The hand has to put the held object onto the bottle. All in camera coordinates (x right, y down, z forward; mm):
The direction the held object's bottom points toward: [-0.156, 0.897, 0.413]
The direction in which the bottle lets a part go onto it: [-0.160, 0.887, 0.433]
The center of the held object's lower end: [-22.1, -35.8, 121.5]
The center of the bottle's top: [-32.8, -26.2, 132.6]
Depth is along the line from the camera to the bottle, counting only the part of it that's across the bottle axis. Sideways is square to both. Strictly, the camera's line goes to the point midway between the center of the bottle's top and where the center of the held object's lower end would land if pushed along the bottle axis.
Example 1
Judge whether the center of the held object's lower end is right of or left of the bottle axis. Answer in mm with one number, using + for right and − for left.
7.3
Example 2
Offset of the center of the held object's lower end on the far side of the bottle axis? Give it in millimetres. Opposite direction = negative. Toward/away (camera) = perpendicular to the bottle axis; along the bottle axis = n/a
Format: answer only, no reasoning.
-7.2
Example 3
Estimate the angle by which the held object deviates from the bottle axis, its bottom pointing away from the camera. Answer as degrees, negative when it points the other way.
-1
